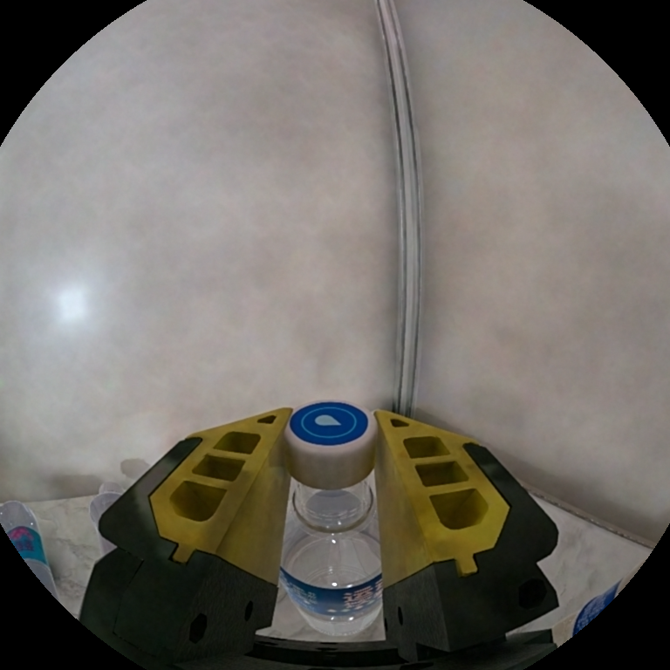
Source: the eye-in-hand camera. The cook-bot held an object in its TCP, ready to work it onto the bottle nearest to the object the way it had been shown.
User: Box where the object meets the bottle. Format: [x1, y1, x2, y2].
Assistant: [280, 390, 420, 530]
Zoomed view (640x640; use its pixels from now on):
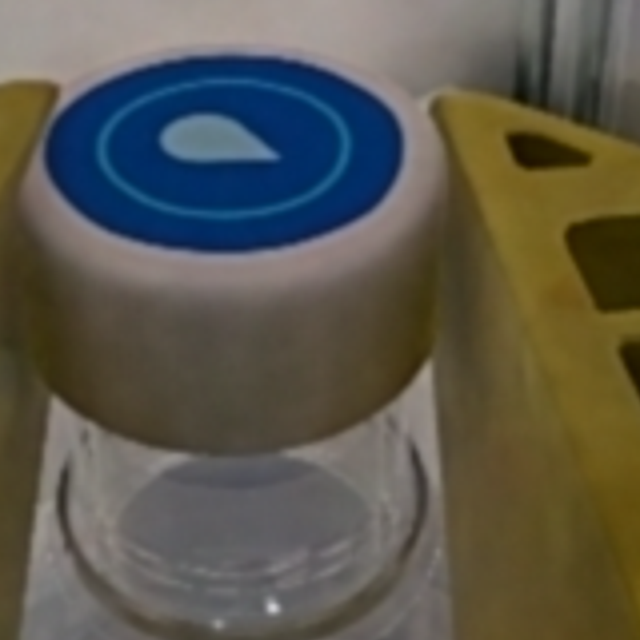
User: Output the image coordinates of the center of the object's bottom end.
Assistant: [229, 307]
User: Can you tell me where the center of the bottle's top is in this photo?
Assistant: [234, 376]
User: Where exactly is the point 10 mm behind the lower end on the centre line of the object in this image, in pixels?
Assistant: [226, 202]
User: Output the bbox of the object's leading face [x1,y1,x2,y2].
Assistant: [20, 187, 439, 459]
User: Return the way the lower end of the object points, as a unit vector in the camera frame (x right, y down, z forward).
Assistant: [0.02, 0.96, 0.27]
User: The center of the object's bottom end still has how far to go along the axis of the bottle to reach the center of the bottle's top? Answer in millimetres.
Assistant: 5.8 mm
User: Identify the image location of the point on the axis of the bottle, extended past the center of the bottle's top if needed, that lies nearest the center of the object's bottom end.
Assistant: [231, 323]
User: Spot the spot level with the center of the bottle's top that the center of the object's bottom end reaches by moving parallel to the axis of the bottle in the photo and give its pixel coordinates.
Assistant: [232, 360]
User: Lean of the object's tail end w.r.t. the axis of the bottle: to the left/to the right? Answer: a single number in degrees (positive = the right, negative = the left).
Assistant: +0.9
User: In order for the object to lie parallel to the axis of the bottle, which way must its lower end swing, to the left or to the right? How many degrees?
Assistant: 0.9° right
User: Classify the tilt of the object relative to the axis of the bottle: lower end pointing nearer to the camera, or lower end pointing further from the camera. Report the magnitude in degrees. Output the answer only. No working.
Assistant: 0.8° nearer
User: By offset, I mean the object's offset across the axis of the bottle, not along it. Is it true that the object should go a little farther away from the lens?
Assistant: No
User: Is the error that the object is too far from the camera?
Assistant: Yes
